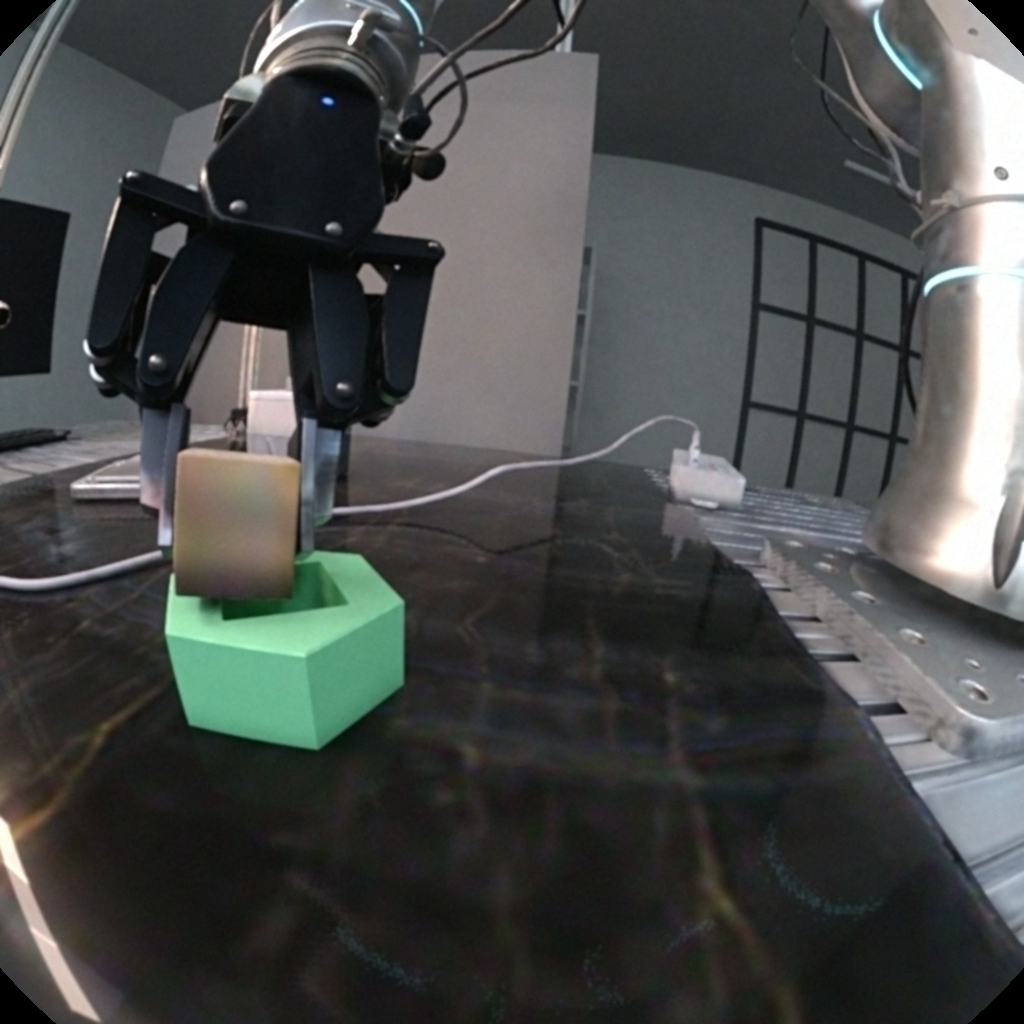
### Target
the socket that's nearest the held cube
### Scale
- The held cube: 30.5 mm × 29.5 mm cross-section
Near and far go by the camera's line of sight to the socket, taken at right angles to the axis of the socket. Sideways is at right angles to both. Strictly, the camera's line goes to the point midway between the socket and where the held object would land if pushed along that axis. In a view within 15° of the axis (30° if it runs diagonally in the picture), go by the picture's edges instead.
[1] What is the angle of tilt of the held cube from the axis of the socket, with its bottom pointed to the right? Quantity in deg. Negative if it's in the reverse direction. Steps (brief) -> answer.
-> Bottom at (233, 581)
30 mm back along its center line: (238, 469)
If it were straight, that would be at (226, 471)
The difference has a component of 12.3 px to the right
At about 3.71 px/mm, that's 12.3 / 3.71 = 3.3 mm
Its back end leans asin(3.3 / 30) = 6° that way, so its bottom points to the left
Answer: -6
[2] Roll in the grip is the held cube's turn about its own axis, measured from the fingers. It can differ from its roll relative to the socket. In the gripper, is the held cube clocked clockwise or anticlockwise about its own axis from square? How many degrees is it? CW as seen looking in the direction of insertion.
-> clockwise, 3°
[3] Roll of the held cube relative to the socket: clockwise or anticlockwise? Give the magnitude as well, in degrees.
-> clockwise, 3°
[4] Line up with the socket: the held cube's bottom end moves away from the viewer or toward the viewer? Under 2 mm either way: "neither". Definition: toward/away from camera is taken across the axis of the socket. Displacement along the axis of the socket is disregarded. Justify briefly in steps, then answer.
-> Bottom at (233, 581), socket at (277, 587)
Gap along the axis ≈ 3.3 mm
Pushed straight in, it lands at (234, 592)
Its miss has a component of 2.2 px toward the viewer
Scale that way ≈ 1.5 px/mm
Offset = 2.2 / 1.5 = 1.5 mm
Answer: neither
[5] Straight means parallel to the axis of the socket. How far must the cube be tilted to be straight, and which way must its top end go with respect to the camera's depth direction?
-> 6 degrees, top end toward the camera
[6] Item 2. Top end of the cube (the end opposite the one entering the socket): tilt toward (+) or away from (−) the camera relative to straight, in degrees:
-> -6°
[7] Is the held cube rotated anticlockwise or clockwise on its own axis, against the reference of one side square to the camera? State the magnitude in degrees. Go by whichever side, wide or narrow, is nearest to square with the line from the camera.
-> anticlockwise, 1°
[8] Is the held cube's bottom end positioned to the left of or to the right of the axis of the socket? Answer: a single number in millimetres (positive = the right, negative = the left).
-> -12.4
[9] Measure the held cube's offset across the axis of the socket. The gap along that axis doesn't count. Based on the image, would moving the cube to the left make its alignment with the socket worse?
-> Yes
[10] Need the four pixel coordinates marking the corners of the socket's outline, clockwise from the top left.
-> (216, 571), (320, 560), (350, 604), (222, 621)
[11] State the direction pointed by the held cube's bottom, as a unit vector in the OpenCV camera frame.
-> [-0.14, 0.99, 0.10]
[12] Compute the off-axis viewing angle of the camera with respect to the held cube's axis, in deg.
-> 73°
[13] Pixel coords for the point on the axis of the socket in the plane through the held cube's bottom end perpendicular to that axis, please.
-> (276, 576)
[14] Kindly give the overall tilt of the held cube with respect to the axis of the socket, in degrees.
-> 9°
